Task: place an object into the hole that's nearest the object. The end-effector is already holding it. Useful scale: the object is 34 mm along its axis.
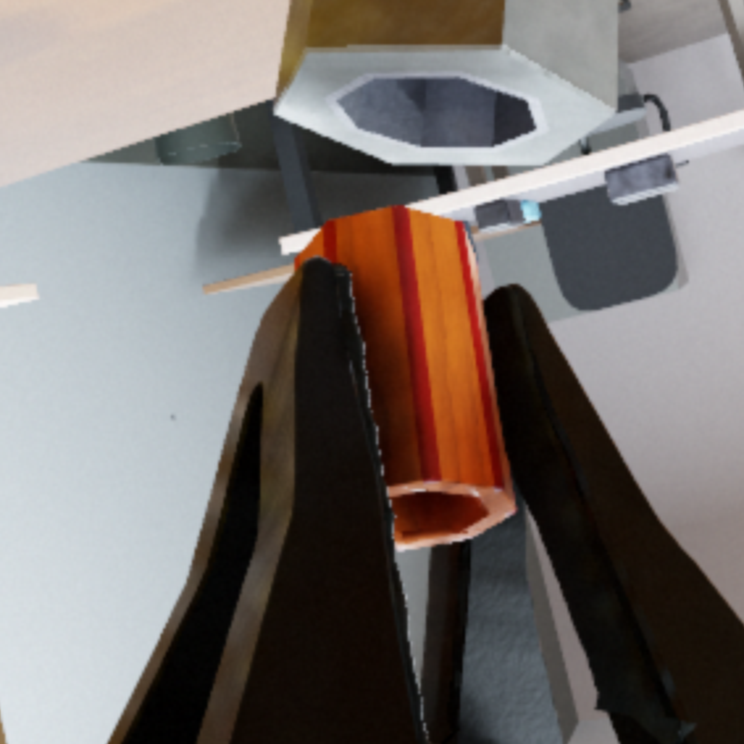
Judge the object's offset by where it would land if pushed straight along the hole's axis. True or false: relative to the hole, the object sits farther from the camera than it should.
True
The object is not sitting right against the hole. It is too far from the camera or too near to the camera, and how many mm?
Too far from the camera, by 10.5 mm.
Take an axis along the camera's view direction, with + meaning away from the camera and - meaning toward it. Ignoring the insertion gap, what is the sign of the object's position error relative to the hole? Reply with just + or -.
+
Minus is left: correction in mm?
4.5 mm
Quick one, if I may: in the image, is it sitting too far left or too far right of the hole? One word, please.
left
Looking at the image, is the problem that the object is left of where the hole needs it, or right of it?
It's left of it.
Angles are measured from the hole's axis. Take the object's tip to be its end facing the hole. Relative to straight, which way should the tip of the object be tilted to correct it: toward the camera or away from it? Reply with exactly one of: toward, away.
toward
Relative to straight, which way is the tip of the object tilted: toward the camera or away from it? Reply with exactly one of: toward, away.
away
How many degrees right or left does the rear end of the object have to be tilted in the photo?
10° left.
